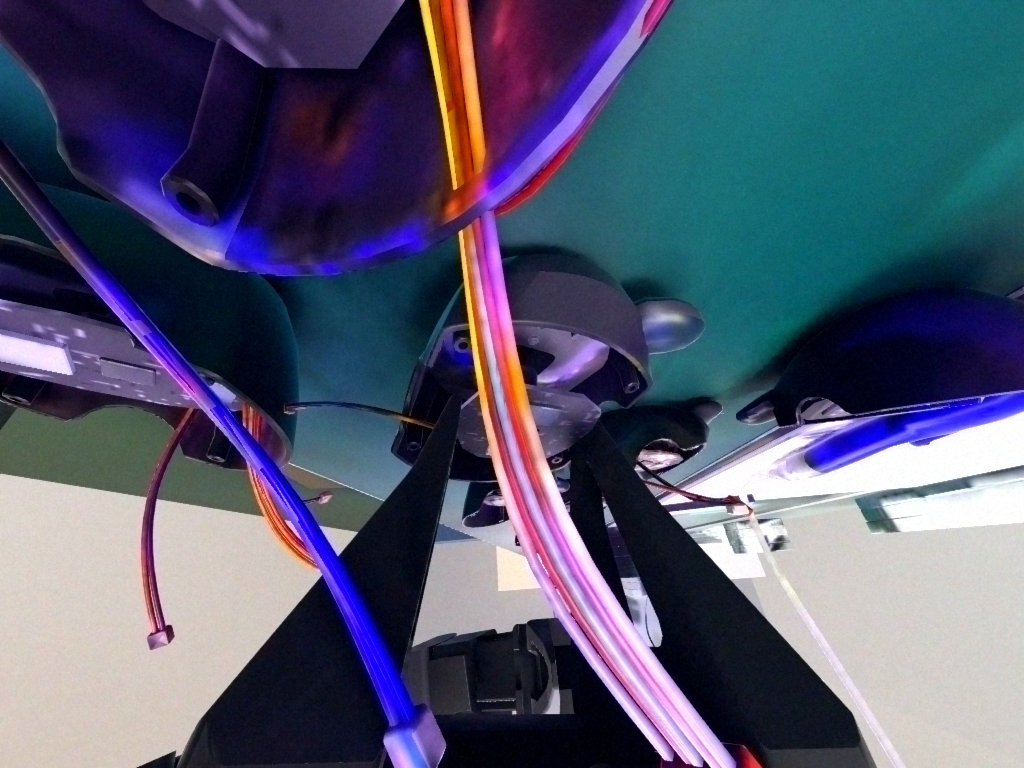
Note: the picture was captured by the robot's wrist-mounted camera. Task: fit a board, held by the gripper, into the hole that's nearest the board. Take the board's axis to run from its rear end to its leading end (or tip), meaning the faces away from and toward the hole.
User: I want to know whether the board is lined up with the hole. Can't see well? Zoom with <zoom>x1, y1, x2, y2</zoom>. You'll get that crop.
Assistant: <zoom>470, 300, 600, 430</zoom>
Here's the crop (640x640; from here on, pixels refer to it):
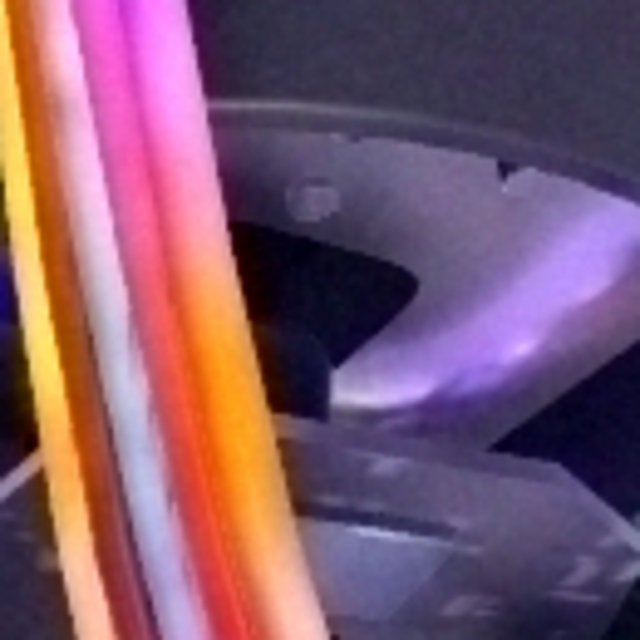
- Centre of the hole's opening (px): (251, 316)
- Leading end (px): (253, 351)
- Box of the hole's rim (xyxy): [69, 206, 443, 405]
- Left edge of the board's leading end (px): (174, 350)
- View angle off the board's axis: 59 degrees
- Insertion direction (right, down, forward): [-0.07, -0.87, 0.49]
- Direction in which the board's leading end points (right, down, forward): [0.06, -0.87, 0.49]
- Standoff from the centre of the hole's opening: 3.2 mm
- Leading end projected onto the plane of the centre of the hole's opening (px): (250, 315)
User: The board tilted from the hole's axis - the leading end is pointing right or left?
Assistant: Right
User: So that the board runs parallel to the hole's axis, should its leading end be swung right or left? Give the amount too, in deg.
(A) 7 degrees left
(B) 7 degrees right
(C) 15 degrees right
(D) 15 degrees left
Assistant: A
